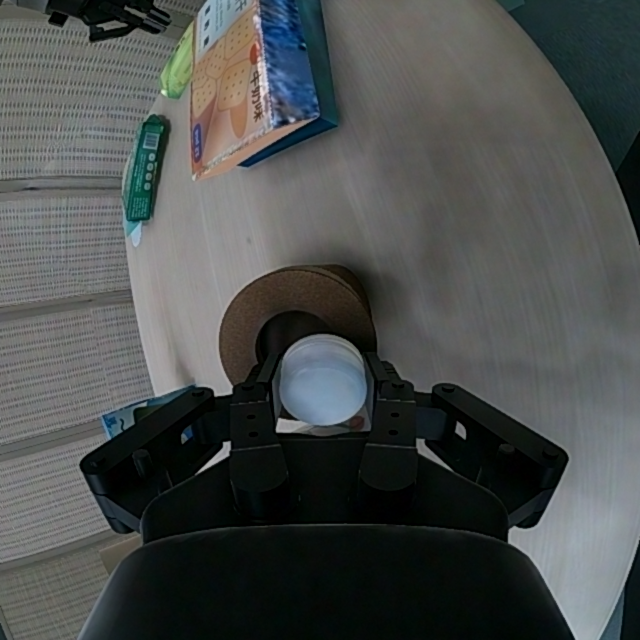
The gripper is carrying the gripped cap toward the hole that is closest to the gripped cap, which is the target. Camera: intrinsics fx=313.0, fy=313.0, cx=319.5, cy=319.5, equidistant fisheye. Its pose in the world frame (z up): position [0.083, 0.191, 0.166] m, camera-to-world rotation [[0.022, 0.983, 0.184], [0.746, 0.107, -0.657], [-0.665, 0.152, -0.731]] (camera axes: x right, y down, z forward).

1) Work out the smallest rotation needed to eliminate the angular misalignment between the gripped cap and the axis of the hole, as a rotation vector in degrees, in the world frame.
[1, -10, 9]
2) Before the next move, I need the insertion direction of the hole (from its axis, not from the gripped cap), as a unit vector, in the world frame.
[-0.04, -0.65, -0.76]
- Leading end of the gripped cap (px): (322, 369)
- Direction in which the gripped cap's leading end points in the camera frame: [-0.01, -0.44, 0.90]
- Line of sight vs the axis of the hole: 20°
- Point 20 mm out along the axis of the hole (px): (292, 365)
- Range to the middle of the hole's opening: 16.3 cm
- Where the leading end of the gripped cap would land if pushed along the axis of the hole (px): (322, 363)
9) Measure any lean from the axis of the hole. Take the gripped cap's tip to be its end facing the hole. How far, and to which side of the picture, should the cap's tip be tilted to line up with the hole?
3° to the right
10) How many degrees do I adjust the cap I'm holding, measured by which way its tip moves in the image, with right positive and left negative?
3°
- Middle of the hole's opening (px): (296, 351)
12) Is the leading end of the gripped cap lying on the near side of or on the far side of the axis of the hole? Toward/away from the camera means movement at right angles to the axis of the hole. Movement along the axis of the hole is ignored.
Far side
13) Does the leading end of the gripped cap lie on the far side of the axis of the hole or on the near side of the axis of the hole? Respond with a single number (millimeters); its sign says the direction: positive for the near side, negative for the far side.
-4.5
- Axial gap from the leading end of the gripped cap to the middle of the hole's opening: 8.9 mm
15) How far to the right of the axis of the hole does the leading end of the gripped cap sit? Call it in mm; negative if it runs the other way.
14.7
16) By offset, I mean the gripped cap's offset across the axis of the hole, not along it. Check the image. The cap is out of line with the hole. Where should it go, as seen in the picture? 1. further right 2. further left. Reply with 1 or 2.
2
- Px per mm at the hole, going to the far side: 1.8
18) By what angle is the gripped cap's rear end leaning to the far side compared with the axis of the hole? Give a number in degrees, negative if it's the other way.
13
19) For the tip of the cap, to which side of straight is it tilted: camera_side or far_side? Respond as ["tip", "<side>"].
["tip", "camera_side"]
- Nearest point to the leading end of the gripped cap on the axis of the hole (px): (294, 357)
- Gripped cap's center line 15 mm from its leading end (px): (323, 388)
